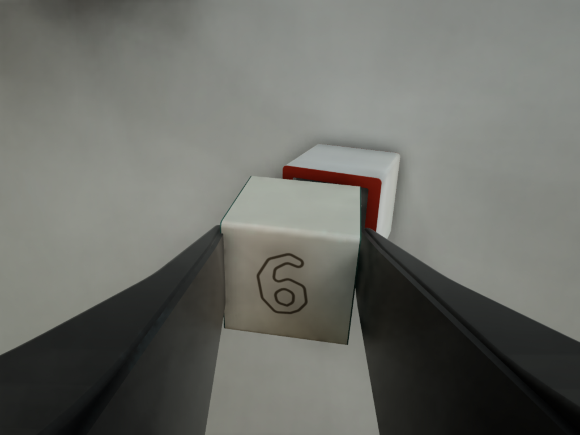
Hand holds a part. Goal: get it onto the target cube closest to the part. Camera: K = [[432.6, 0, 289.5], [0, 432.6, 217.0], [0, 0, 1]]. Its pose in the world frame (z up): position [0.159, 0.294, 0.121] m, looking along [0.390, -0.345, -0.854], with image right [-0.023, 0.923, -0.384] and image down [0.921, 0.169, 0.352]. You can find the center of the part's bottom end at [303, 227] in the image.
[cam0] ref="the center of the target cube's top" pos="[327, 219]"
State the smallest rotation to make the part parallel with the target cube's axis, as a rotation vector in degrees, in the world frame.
[14, -3, 0]
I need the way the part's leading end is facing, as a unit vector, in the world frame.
[-0.05, -0.24, -0.97]
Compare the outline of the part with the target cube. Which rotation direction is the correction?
Counterclockwise
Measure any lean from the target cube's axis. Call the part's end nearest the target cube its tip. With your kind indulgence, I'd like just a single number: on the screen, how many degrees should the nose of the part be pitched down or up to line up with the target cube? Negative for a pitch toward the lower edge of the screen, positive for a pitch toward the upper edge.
-3°
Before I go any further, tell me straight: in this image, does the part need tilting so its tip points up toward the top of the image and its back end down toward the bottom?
No
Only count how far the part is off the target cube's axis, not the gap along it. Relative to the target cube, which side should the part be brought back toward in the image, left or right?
Right
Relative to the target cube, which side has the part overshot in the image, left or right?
Left
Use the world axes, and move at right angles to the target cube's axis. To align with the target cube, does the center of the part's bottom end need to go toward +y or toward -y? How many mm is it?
4.8 mm +y
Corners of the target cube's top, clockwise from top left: [281, 164], [382, 178], [371, 273], [280, 253]
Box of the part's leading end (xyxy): [251, 174, 361, 277]
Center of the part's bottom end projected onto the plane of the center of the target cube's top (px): [311, 218]
